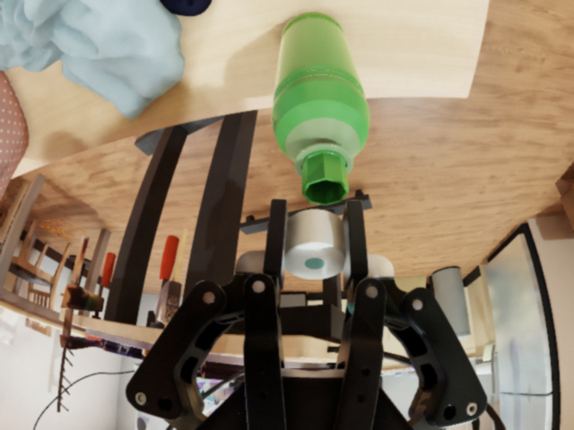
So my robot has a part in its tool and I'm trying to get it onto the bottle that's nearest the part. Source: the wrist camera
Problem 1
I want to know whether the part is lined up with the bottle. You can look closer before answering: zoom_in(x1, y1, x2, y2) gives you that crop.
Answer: zoom_in(230, 150, 370, 290)
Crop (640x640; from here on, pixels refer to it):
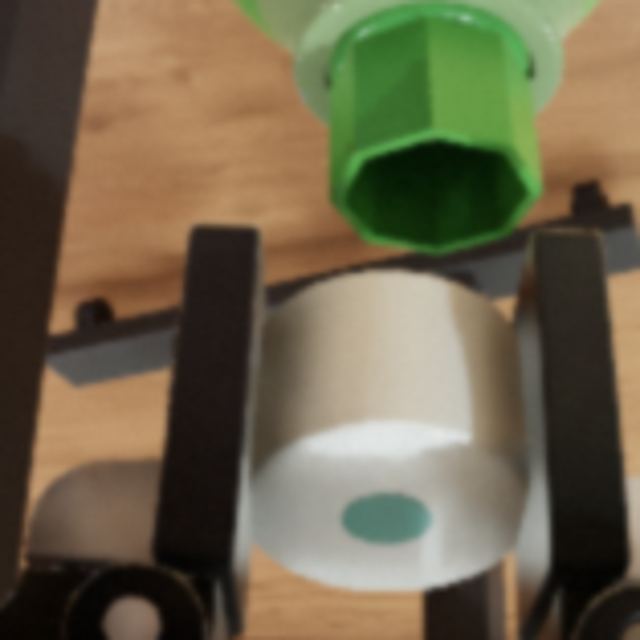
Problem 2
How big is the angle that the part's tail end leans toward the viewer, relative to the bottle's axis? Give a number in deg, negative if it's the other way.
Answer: 13
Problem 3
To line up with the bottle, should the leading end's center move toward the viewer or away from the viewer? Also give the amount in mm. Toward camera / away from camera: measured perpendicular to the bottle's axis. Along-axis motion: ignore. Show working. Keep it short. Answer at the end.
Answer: Leading end at [387, 363], bottle at [436, 196]
Gap along the axis ≈ 19.5 mm
Pushed straight on, it lands at [384, 217]
Its miss has a component of 19.5 px away from the viewer
Scale that way ≈ 4.93 px/mm
Offset = 19.5 / 4.93 = 4.0 mm
Answer: 4.0 mm toward
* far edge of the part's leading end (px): [391, 445]
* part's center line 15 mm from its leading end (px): [386, 474]
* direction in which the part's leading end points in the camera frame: [0.07, -0.72, 0.69]
